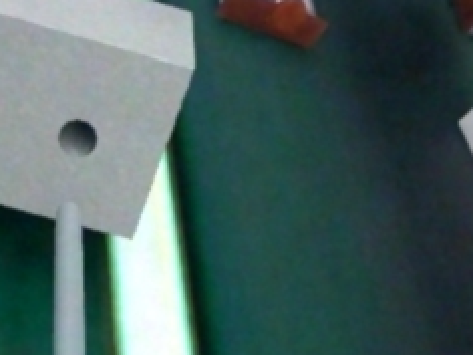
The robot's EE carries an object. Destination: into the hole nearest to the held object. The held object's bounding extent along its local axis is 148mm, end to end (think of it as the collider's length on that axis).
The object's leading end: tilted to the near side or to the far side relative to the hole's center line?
Far side
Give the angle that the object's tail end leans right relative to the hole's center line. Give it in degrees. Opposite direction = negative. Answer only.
6
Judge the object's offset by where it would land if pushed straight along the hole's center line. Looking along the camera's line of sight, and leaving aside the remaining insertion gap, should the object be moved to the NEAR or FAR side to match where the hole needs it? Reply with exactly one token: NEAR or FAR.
NEAR
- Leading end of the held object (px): (68, 212)
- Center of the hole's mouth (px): (77, 138)
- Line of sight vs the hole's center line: 24°
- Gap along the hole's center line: 29.4 mm
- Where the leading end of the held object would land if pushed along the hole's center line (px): (77, 166)
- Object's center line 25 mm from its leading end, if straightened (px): (58, 259)
